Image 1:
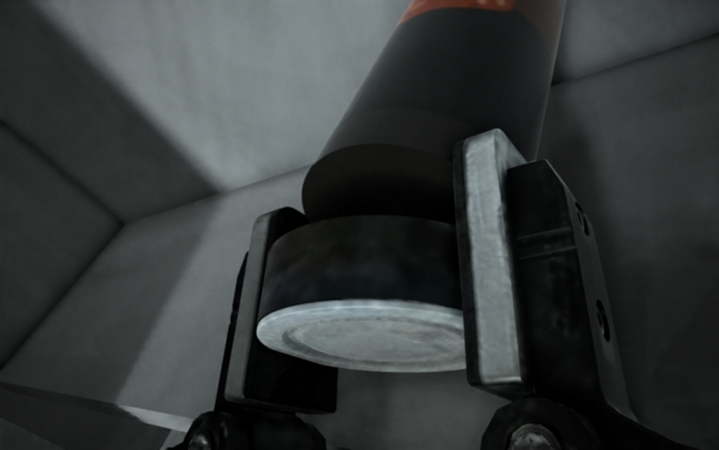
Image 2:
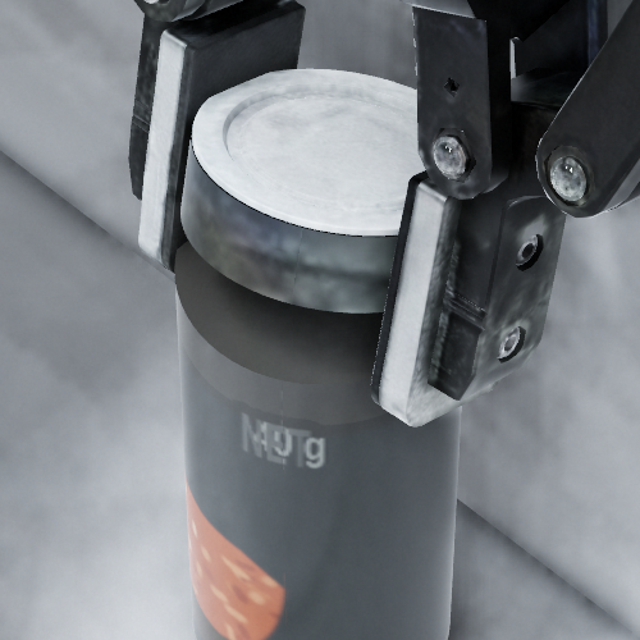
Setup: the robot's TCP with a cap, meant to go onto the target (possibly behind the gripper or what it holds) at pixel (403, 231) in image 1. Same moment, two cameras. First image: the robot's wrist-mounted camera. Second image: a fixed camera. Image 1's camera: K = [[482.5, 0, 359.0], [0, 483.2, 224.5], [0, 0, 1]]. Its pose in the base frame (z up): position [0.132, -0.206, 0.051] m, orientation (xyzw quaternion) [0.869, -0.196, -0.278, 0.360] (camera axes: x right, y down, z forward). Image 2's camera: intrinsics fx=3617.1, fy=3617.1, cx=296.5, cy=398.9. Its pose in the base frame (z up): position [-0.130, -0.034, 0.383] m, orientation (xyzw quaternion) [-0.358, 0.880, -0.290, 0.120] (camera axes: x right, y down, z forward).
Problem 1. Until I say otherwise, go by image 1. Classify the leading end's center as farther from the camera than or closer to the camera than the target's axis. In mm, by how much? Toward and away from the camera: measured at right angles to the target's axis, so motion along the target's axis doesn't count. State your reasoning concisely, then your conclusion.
Image 1: leading end at (385, 271), target at (403, 231)
Image 2: leading end at (329, 228), target at (321, 267)
Let g be the gap along the axis, d the offset away from image 1's camera, and s the offset to the right in image 1
s ≈ -0.3 mm
In image 1 it looks 7.5 mm out along the axis: 0.8 g + 0.61 d = 7.5
In image 2 it looks 1.0 mm across the axis (right is positive): 1.0 d - 0.03 s = 1.0
Solving: g = 8.6 mm, d = 1.0 mm
Answer: 1.0 mm farther
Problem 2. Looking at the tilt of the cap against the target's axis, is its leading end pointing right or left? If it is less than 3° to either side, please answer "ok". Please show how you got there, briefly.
Leading end at (385, 271)
10 mm back along its center line: (383, 329)
If it were straight, that would be at (366, 321)
The difference has a component of 19.2 px right
At about 6.25 px/mm, that's 19.2 / 6.25 = 3.1 mm
Its tail end leans asin(3.1 / 10) = 18° that way, so its leading end points left
Answer: left
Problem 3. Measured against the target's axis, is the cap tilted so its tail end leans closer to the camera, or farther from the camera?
farther
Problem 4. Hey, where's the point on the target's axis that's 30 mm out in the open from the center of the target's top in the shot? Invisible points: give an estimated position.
(343, 385)
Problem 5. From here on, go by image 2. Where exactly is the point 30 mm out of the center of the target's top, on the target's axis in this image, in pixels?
(322, 122)
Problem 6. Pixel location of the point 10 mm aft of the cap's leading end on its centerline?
(340, 165)
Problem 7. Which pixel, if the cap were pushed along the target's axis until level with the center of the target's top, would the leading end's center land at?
(329, 268)
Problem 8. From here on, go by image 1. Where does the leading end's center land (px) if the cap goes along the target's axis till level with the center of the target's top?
(400, 233)
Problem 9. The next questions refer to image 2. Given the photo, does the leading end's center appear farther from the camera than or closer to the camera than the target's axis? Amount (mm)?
0.2 mm closer
